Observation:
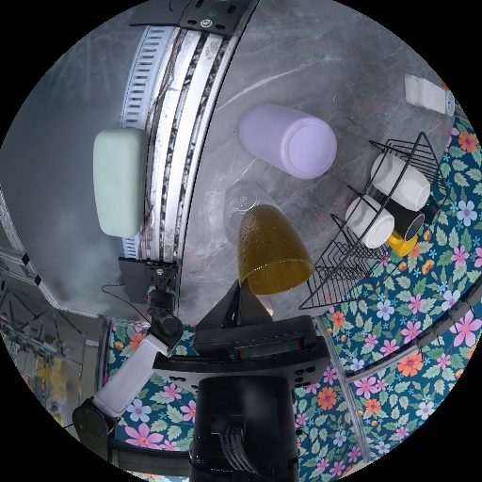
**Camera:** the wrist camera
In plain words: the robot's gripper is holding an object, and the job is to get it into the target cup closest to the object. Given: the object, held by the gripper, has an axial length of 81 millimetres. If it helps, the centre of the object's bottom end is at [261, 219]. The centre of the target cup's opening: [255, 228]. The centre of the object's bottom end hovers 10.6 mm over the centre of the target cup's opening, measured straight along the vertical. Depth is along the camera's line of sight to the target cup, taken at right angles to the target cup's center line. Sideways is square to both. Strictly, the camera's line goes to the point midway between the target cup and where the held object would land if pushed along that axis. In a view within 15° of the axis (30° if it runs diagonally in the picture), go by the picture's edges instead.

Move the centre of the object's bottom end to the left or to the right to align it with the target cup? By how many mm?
left, 11.2 mm
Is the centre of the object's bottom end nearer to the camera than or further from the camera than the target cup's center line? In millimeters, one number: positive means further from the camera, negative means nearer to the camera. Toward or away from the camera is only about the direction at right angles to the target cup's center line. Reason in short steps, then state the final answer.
Leading end at [261, 219], target cup at [255, 228]
Gap along the axis ≈ 10.6 mm
Pushed straight in, it lands at [259, 214]
Its miss has a component of 11.3 px nearer to the camera
Scale that way ≈ 0.61 px/mm
Offset = 11.3 / 0.61 = 18.5 mm
Answer: -18.5
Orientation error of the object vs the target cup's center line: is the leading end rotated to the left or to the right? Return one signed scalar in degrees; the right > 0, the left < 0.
6
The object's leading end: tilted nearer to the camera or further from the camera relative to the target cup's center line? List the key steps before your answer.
If it were straight, the object would be seen about 38° from end-on
It's seen about 47° from end-on
Its rear end leans 47 - 38 = 9° further from the camera, so its leading end points nearer to the camera
Answer: nearer
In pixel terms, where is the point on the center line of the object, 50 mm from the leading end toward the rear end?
[271, 253]
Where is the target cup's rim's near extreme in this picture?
[244, 205]
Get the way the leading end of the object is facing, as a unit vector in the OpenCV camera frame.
[-0.13, -0.78, 0.61]
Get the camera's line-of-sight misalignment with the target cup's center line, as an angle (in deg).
40°
